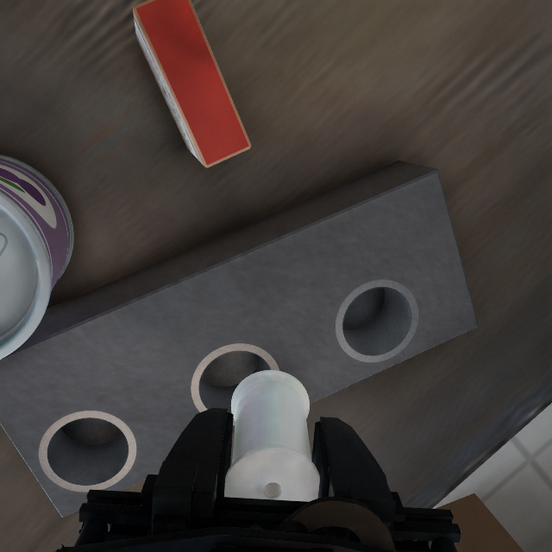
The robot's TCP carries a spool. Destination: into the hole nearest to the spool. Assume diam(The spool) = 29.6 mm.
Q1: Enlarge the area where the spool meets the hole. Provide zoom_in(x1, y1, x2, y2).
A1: zoom_in(160, 270, 390, 500)
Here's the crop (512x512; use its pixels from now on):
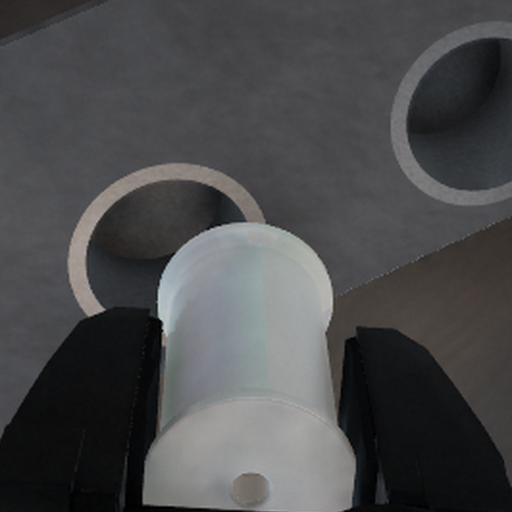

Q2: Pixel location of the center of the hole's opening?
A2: (170, 256)

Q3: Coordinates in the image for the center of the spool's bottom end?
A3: (245, 299)

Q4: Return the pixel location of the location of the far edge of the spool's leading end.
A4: (270, 369)

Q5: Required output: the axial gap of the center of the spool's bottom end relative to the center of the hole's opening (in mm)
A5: 19

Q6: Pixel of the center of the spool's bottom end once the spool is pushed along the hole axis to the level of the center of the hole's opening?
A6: (224, 248)

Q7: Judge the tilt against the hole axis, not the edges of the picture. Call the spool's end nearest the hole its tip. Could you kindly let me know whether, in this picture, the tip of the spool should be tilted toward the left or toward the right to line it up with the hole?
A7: The tip should be tilted toward the left.

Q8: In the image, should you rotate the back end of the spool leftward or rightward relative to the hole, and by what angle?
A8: Rightward, 11°

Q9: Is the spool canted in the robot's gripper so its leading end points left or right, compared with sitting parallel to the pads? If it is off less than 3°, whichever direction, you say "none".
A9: none
